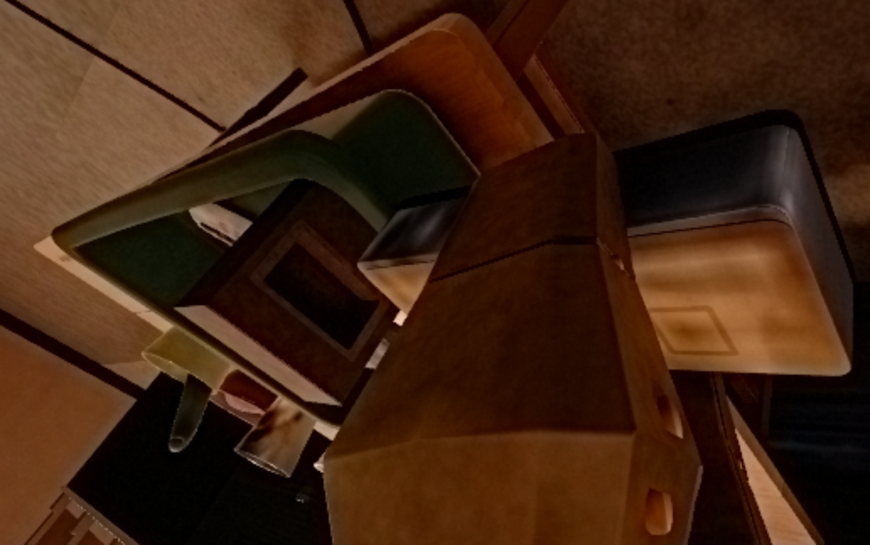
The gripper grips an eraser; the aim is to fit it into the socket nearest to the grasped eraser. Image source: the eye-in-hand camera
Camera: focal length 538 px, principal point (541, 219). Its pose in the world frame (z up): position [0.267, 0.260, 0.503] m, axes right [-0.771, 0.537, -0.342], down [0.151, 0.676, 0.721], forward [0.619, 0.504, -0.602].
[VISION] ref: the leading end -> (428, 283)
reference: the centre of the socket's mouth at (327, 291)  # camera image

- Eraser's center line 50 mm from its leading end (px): (533, 273)
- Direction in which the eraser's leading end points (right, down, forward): [-0.77, 0.13, 0.62]
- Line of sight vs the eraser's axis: 39 deg
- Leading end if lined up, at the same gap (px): (476, 278)
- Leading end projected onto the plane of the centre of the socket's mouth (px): (280, 296)
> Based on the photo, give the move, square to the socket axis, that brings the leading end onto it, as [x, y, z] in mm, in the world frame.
[0.6, 18.1, -16.7]
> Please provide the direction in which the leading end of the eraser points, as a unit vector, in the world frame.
[1.00, -0.01, -0.01]
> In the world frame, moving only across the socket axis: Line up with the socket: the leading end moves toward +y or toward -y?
+y
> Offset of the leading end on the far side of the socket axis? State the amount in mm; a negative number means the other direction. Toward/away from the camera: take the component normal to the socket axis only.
-25
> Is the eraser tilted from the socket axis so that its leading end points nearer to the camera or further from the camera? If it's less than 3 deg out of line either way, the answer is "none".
none
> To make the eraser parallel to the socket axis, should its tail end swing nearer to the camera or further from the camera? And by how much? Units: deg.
Further, 1 deg
